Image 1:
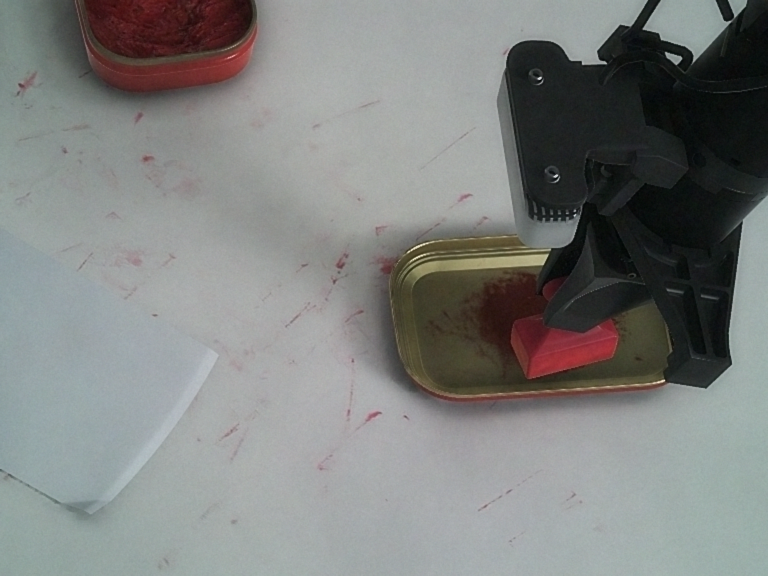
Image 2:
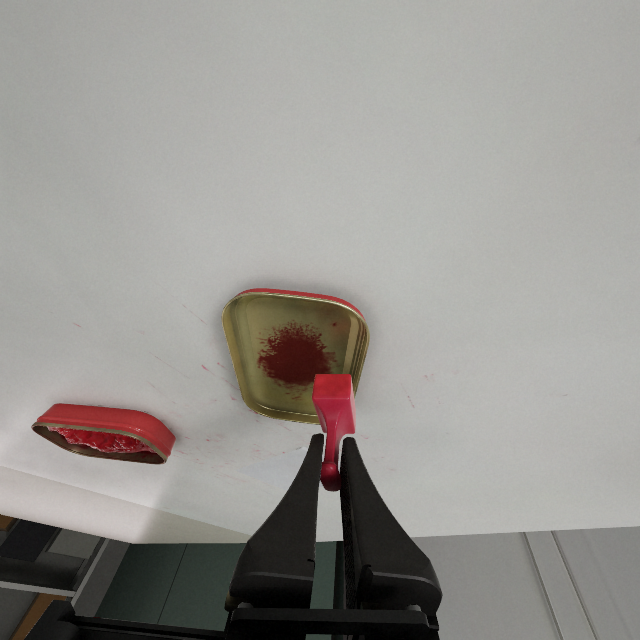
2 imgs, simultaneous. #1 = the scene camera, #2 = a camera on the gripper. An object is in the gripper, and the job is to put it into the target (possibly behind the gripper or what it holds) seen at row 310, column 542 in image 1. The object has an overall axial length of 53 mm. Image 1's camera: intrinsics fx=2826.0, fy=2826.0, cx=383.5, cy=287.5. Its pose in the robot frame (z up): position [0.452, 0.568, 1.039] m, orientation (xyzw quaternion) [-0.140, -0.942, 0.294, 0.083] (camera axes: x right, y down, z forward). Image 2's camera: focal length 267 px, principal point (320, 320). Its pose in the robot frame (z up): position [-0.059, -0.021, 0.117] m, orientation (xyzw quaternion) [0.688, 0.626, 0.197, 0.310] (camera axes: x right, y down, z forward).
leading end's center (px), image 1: (561, 349)
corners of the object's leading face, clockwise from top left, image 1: (509, 341), (596, 319), (613, 357), (526, 380)
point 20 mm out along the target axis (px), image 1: (548, 284)
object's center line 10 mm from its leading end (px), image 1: (564, 336)
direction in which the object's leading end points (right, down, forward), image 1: [-0.07, 0.57, 0.82]
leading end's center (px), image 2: (336, 392)
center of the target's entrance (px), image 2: (295, 375)
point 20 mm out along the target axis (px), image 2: (289, 402)
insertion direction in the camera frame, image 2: [0.12, -0.67, 0.73]
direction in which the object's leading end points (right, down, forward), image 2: [0.11, -0.68, 0.73]
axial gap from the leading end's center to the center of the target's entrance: 11 mm
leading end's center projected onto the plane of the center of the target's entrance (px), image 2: (338, 378)
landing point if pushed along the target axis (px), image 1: (558, 363)
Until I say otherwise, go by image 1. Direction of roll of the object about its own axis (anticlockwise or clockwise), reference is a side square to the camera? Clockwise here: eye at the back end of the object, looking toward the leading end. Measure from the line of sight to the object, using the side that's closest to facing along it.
anticlockwise
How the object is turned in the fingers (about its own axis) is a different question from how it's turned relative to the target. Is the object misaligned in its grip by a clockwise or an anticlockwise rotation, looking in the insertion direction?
Anticlockwise
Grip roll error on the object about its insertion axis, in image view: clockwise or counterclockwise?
counterclockwise
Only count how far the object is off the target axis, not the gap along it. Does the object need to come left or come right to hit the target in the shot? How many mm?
Left, 12 mm
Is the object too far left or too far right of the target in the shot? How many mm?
Right, 12 mm
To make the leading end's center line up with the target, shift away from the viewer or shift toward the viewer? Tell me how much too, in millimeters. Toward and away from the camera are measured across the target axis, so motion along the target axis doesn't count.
26 mm away
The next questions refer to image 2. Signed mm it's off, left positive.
-29 mm
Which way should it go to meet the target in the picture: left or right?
Left
